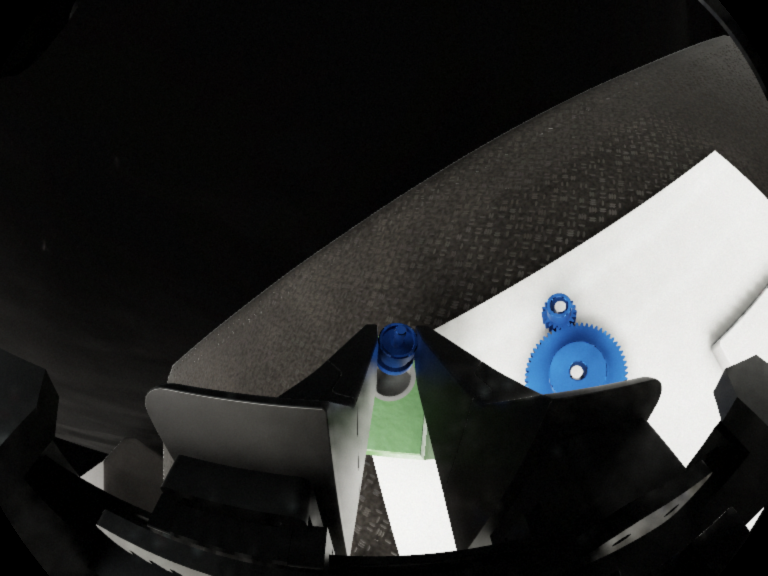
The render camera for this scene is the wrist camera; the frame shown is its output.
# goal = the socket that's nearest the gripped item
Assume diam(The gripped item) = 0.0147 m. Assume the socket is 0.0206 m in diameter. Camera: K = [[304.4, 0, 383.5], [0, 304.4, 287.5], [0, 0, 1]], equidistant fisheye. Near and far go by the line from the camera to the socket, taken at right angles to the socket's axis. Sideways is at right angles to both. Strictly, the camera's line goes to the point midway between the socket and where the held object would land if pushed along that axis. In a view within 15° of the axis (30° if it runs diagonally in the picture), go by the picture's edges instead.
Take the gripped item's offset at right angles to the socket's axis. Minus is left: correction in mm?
-4.8 mm
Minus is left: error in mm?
4.8 mm
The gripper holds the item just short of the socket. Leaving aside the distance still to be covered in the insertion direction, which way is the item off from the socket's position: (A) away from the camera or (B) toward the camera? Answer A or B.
B
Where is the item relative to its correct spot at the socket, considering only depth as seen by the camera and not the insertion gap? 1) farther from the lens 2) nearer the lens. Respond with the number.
2
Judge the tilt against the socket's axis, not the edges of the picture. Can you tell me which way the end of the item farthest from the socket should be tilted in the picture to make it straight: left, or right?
Left
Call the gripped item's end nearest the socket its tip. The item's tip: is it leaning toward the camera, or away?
away
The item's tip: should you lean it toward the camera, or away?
toward
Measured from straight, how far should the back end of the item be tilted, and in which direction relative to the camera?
7.7°, away from the camera
